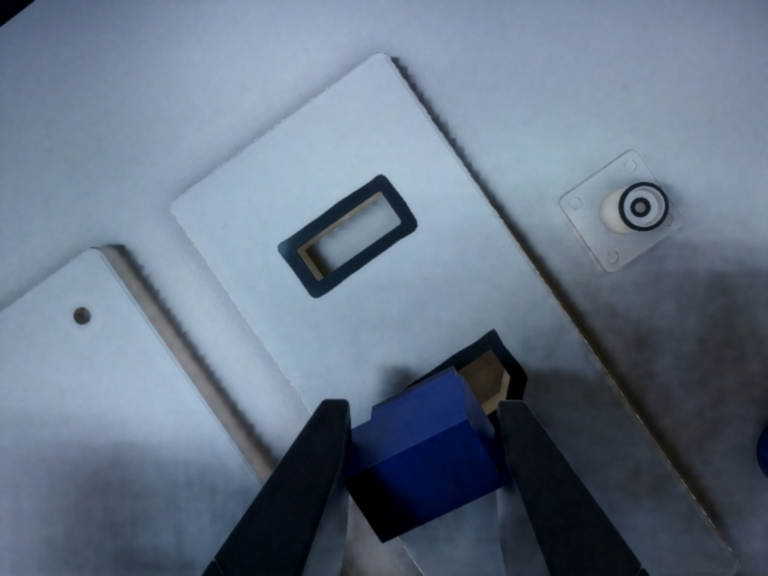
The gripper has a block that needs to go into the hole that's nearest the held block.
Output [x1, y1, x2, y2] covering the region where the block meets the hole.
[280, 250, 570, 540]
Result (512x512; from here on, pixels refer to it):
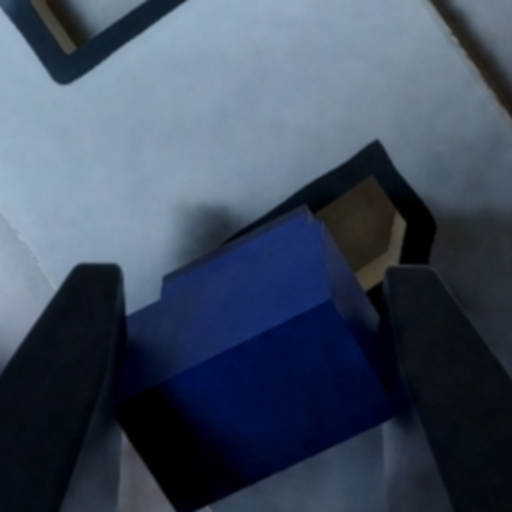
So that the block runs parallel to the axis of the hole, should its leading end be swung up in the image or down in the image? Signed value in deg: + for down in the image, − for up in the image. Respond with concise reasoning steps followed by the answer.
Leading end at x=252, y=271
20 mm back along its center line: x=253, y=370
If it were straight, that would be at x=249, y=318
The difference has a component of 53.7 px down in the image
At about 11.34 px/mm, that's 53.7 / 11.34 = 4.7 mm
Its back end leans asin(4.7 / 20) = 14° that way, so its leading end points up in the image
Final answer: +14
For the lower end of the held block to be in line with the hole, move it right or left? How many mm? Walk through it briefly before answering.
Leading end at x=252, y=271, hole at x=326, y=262
Gap along the axis ≈ 4.5 mm
Pushed straight in, it lands at x=252, y=263
Its miss has a component of 73.5 px left
Scale that way ≈ 9.52 px/mm
Offset = 73.5 / 9.52 = 7.7 mm
Final answer: Right, 7.7 mm
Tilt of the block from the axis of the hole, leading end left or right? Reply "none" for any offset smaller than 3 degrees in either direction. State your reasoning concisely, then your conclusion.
Leading end at x=252, y=271
20 mm back along its center line: x=253, y=370
If it were straight, that would be at x=249, y=318
The difference has a component of 3.2 px right
At about 11.48 px/mm, that's 3.2 / 11.48 = 0.3 mm
Its back end leans asin(0.3 / 20) = 1° that way, so its leading end points left
Final answer: none
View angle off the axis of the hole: 11 degrees
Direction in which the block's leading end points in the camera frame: [0.05, -0.28, 0.96]
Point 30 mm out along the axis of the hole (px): x=342, y=333
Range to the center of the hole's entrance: 14.0 cm
